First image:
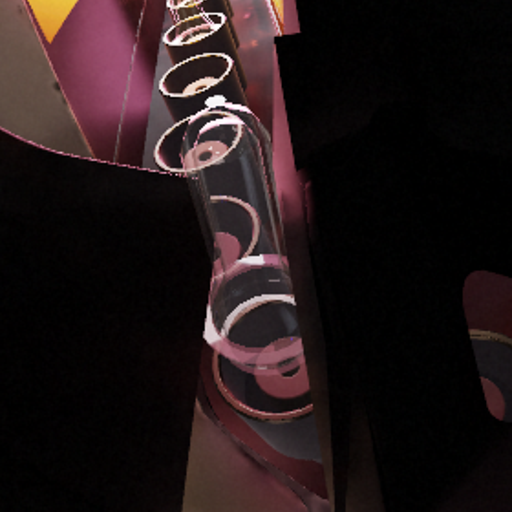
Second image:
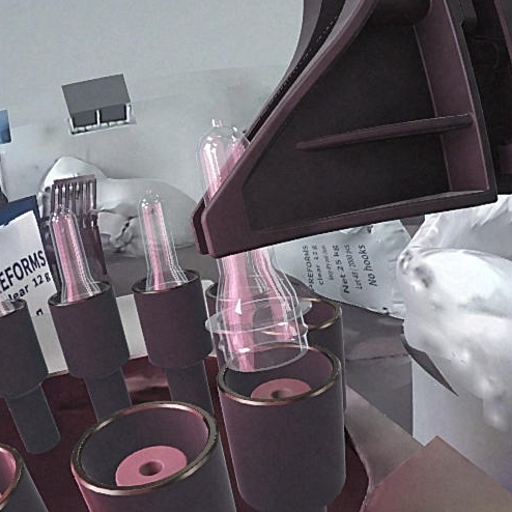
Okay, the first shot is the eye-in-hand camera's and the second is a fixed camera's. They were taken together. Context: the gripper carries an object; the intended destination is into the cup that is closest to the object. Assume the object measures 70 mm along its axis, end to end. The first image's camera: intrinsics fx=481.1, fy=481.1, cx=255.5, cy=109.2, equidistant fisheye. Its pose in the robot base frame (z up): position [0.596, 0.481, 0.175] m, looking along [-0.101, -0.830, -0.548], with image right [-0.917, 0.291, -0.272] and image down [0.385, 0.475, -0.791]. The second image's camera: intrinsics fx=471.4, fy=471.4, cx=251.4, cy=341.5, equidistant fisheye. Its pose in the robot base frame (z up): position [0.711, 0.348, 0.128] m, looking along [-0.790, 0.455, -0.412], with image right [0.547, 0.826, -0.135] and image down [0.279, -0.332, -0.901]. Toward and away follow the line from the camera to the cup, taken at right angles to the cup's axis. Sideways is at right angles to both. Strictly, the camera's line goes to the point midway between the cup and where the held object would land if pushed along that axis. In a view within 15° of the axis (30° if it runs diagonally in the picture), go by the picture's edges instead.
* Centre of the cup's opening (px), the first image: (280, 353)
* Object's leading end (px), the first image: (269, 333)
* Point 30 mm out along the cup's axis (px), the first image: (248, 296)
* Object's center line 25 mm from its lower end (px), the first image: (254, 276)
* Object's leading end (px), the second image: (266, 354)
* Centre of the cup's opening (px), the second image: (278, 368)
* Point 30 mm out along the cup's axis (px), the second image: (266, 276)
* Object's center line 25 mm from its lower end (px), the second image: (249, 273)
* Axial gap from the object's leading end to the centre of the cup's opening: 6.4 mm
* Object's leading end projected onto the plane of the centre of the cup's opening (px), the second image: (269, 373)
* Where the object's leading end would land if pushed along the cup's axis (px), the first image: (275, 343)

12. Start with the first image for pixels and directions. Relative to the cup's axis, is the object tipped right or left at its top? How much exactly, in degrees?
8 degrees right

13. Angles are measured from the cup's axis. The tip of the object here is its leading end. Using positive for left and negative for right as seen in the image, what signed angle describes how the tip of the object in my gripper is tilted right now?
8°

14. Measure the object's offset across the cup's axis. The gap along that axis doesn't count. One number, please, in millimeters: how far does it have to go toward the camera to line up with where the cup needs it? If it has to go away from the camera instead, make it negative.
+3.6 mm

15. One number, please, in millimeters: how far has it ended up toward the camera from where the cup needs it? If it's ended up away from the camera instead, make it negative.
-3.6 mm
